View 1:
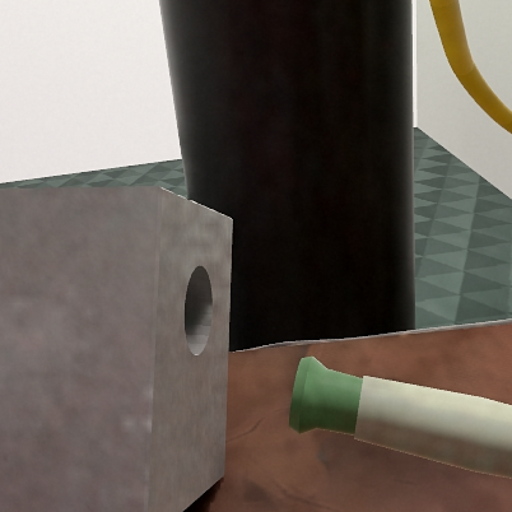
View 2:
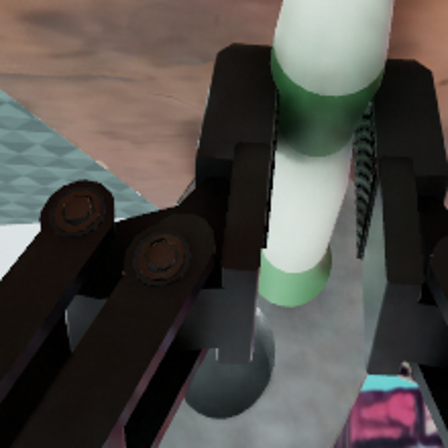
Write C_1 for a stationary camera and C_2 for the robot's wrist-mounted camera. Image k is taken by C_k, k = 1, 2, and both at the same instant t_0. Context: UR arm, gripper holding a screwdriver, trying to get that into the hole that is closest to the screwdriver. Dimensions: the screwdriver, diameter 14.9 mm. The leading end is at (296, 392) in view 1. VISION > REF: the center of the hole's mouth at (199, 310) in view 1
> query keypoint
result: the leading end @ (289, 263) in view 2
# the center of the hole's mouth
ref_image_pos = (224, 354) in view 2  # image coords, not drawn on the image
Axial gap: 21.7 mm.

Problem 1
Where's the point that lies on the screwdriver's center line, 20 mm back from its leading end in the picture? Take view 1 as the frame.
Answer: (402, 416)

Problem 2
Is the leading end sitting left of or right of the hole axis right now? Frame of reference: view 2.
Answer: right

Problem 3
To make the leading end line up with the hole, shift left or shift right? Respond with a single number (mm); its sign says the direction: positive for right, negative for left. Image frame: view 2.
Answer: -11

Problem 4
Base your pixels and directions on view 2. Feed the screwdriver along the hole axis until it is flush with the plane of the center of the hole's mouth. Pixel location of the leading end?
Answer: (284, 288)

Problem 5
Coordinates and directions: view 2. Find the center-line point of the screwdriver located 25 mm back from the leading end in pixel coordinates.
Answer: (301, 199)

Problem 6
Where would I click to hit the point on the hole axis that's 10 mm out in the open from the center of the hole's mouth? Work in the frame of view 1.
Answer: (244, 312)

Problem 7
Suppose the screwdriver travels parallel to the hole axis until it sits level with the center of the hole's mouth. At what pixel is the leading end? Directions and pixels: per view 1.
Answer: (191, 383)

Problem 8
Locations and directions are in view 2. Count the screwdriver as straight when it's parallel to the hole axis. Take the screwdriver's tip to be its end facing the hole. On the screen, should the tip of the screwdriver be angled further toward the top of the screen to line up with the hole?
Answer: Yes

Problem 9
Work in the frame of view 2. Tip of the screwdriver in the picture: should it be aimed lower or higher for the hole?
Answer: higher

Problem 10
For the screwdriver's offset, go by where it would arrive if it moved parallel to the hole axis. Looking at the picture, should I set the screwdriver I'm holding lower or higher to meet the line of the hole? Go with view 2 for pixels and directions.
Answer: lower

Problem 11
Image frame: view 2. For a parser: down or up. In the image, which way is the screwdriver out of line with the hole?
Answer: up

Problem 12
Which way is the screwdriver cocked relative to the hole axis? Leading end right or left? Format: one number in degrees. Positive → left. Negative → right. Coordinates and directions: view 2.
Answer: 1

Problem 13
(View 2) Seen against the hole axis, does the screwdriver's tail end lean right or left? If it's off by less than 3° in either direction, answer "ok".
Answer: ok

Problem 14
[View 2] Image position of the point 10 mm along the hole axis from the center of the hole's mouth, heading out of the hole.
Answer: (223, 346)
